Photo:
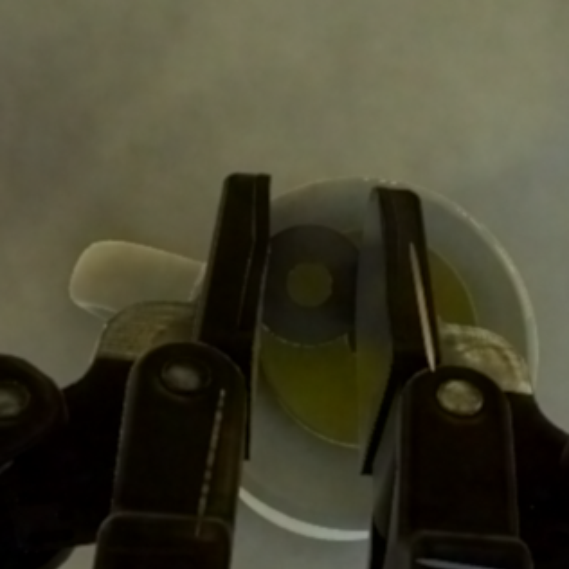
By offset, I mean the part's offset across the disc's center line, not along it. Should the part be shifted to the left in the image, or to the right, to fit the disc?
It should be shifted to the right.

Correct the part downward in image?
Yes

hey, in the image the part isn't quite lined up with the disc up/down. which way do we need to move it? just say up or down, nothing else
down

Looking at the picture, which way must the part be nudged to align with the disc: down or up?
Down
